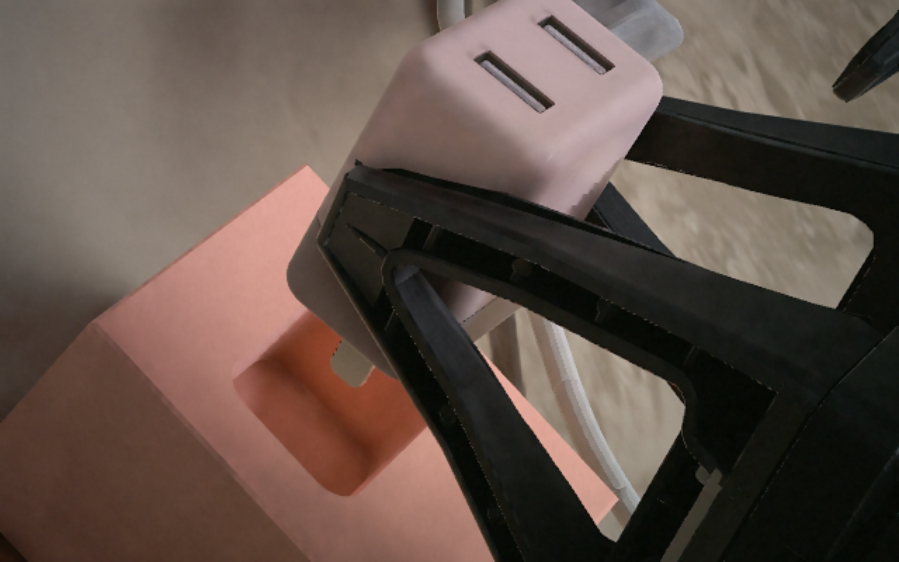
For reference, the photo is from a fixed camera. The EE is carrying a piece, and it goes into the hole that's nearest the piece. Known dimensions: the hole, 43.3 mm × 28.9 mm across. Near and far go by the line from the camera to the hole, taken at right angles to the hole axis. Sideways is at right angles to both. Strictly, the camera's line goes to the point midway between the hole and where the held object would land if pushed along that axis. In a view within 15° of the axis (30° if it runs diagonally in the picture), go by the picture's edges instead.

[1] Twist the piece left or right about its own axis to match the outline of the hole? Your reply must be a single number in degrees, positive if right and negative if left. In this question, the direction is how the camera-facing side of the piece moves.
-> 4

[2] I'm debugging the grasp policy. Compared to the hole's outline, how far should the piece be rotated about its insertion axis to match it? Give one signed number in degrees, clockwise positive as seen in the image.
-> -4°

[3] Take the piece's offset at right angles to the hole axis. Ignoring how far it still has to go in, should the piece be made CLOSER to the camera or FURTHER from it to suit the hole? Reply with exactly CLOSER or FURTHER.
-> FURTHER

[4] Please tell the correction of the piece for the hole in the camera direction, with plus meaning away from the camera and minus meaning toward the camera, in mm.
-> +20.2 mm

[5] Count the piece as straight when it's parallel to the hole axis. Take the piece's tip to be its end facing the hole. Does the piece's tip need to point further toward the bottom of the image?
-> No

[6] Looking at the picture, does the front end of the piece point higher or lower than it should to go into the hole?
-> lower
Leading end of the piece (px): (365, 362)
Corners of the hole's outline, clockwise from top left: (218, 376), (355, 262), (469, 385), (342, 509)
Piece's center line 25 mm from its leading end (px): (434, 248)
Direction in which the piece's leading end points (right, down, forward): [-0.42, 0.69, 0.58]
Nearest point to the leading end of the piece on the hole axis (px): (428, 305)
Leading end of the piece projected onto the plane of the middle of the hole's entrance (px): (286, 439)
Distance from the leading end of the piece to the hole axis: 20.2 mm
